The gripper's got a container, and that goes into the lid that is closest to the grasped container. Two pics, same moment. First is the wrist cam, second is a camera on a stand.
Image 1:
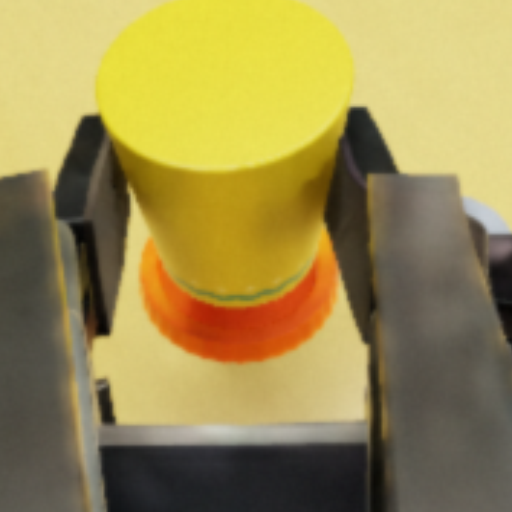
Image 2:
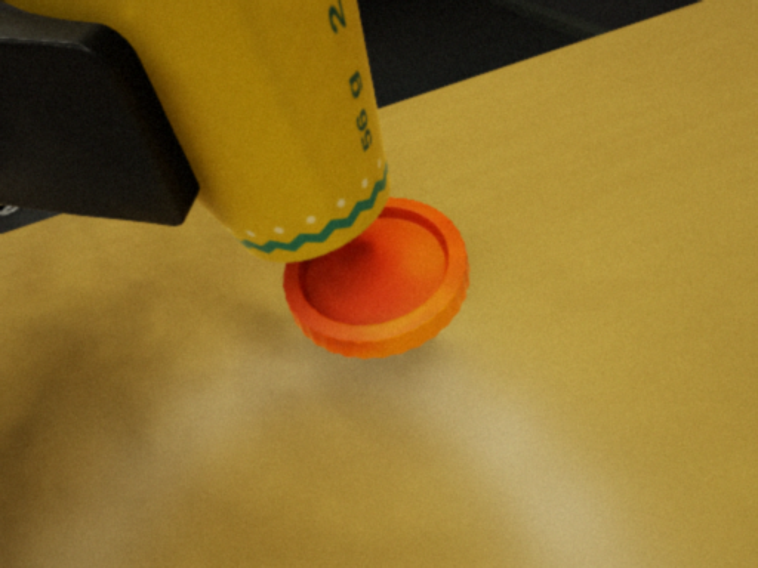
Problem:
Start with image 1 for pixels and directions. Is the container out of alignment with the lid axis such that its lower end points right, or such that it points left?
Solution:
right
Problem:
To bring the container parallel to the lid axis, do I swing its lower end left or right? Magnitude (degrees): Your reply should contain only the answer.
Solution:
left, 2°
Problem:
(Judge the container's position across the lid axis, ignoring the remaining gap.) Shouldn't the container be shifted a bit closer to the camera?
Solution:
No
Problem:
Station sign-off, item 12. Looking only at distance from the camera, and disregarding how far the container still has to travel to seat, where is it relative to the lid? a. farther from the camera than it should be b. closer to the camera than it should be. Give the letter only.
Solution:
b
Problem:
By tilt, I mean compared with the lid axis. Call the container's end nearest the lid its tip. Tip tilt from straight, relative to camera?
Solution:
6° away from the camera.
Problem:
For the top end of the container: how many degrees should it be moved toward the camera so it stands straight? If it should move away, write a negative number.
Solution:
-6°
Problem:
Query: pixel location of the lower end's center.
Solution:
(237,238)
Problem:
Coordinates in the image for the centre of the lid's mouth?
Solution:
(236,259)
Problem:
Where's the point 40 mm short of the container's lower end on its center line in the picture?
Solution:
(225,109)
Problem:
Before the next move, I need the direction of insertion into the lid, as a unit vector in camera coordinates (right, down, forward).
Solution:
[0.09, 0.64, 0.76]
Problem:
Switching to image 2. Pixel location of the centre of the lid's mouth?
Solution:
(370,257)
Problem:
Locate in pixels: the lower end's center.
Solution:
(314,203)
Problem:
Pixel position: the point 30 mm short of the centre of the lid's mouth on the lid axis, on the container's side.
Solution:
(339,152)
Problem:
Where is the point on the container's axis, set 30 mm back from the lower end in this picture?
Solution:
(229,42)
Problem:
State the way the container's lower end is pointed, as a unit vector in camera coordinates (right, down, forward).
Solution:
[0.27, 0.60, 0.75]
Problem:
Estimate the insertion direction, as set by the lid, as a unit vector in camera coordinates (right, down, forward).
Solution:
[0.18, 0.58, 0.79]
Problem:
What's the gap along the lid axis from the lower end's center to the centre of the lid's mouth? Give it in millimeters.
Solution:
18.9 mm
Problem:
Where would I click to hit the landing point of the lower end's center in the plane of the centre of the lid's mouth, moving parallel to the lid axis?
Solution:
(338,259)
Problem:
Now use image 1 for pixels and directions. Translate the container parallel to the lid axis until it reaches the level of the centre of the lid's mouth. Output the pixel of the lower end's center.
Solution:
(239,289)
